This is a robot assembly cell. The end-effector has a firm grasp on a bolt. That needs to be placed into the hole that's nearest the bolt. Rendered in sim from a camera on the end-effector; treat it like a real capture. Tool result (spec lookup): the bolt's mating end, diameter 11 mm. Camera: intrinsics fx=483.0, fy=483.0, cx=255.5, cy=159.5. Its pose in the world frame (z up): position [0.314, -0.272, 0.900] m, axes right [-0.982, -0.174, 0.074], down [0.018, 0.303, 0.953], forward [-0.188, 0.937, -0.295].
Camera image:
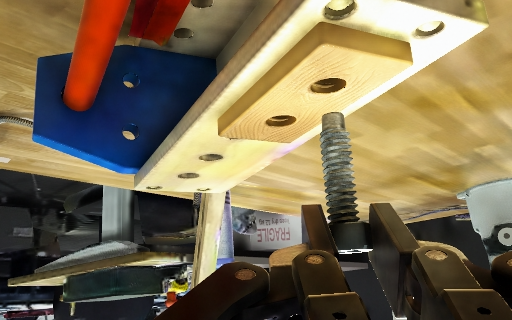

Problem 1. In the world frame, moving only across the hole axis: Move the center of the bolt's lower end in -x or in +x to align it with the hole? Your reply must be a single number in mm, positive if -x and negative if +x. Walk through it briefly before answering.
Move right ≈ -0.1 mm, along [-0.93, -0.36, 0.00]
Move away from the camera ≈ -2.1 mm, along [-0.36, 0.93, 0.00]
x: -0.1 × -0.93 + -2.1 × -0.36 = 0.8 mm
=> -0.8
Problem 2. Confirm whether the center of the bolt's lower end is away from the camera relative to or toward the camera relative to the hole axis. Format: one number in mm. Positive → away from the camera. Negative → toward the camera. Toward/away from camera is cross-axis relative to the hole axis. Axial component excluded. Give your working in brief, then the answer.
Leading end at x=332, y=115, hole at x=328, y=86
Gap along the axis ≈ 10.9 mm
Pushed straight in, it lands at x=328, y=88
Its miss has a component of 2.3 px away from the camera
Scale that way ≈ 1.1 px/mm
Offset = 2.3 / 1.1 = 2.1 mm
=> +2.1
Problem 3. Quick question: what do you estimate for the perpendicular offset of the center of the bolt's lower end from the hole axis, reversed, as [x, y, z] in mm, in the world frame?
[0.9, -2.0, 0.0]
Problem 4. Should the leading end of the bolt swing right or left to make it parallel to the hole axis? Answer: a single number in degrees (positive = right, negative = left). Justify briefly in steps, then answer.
Leading end at x=332, y=115
50 mm back along its center line: x=346, y=249
If it were straight, that would be at x=349, y=248
The difference has a component of 3.0 px left
At about 2.92 px/mm, that's 3.0 / 2.92 = 1.0 mm
Its back end leans asin(1.0 / 50) = 1° that way, so its leading end points right
=> -1
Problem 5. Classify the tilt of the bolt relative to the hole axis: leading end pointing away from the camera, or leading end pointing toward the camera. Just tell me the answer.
toward
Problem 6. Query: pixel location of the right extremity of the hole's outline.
x=346, y=83
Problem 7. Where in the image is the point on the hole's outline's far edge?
x=329, y=93
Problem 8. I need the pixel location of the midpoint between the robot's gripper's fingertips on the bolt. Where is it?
x=345, y=229
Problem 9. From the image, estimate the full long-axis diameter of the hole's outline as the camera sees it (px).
36 px
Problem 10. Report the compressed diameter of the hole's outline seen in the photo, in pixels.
15 px
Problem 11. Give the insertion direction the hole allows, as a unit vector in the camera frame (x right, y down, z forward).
[-0.07, -0.95, 0.29]
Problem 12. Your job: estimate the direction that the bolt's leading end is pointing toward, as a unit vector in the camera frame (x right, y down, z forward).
[-0.06, -0.96, 0.26]
